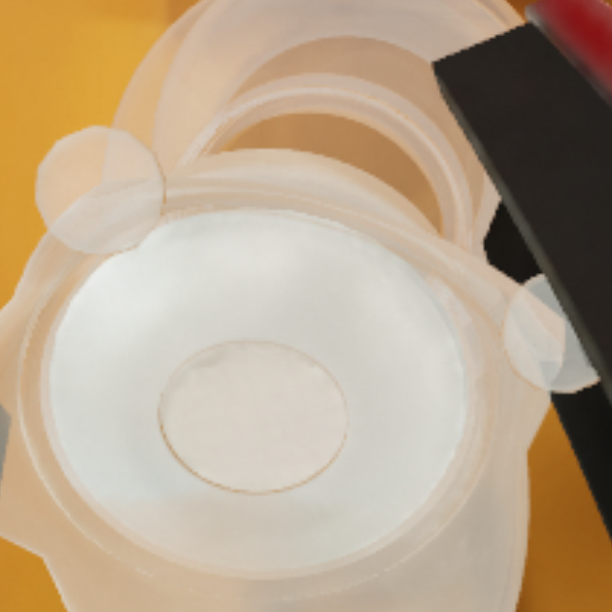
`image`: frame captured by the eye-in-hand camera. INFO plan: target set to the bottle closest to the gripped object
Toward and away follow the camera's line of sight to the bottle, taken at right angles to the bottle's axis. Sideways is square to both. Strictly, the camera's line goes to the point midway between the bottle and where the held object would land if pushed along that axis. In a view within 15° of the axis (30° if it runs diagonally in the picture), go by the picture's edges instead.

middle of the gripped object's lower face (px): (266, 344)
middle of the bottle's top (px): (303, 253)
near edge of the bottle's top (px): (374, 109)
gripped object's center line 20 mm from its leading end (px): (246, 458)
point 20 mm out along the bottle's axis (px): (276, 304)
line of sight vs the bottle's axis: 15.4 degrees
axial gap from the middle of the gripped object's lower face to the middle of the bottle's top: 19 mm
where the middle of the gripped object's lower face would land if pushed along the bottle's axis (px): (293, 291)
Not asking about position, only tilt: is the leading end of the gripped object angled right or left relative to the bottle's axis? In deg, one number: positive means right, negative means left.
-7.7
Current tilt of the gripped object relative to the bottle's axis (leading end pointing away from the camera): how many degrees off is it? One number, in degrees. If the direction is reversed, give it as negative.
-2.3
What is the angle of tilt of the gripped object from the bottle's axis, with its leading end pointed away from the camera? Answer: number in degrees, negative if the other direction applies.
-2.3
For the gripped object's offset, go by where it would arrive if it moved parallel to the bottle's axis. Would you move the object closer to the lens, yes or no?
Yes
